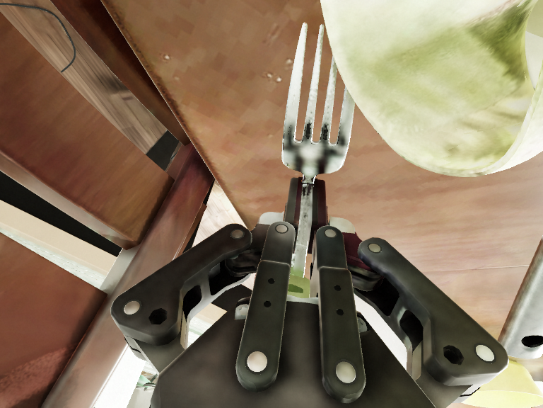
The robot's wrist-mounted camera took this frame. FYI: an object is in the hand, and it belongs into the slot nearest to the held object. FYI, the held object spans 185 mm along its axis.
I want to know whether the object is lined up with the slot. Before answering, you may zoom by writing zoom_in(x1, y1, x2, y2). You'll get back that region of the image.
zoom_in(240, 210, 340, 310)
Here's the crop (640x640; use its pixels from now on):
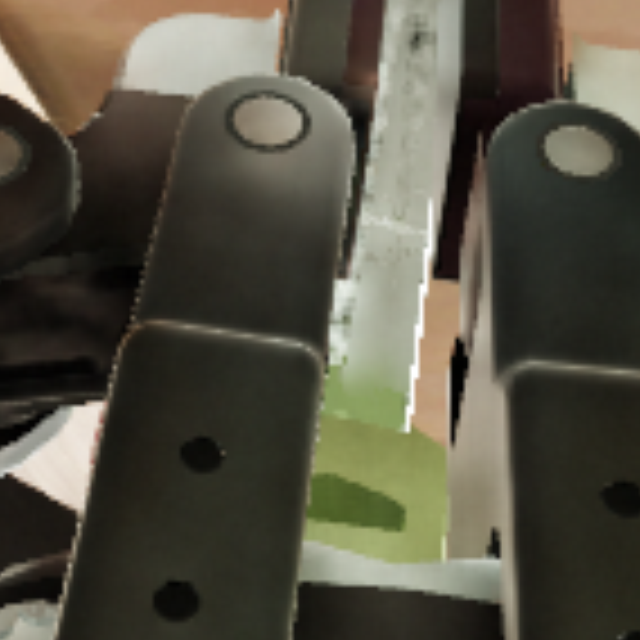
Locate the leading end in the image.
[337, 415]
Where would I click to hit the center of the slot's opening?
[325, 497]
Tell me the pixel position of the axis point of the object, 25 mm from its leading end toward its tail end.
[351, 324]
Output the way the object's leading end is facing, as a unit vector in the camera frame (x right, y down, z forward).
[-0.01, 0.60, 0.80]
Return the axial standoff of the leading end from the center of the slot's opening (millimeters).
22.5 mm
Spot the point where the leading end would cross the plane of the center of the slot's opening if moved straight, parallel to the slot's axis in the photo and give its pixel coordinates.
[326, 497]
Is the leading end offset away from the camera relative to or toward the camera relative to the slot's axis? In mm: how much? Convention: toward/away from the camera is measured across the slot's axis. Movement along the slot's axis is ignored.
Away, 0.1 mm
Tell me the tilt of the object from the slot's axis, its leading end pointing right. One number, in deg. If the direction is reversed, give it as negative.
-1
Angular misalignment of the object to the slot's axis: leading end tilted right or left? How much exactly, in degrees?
Left, 1 degree
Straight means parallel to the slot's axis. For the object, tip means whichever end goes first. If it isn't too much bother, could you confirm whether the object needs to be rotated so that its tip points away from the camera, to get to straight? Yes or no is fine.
No
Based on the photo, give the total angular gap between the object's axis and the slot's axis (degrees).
4 degrees
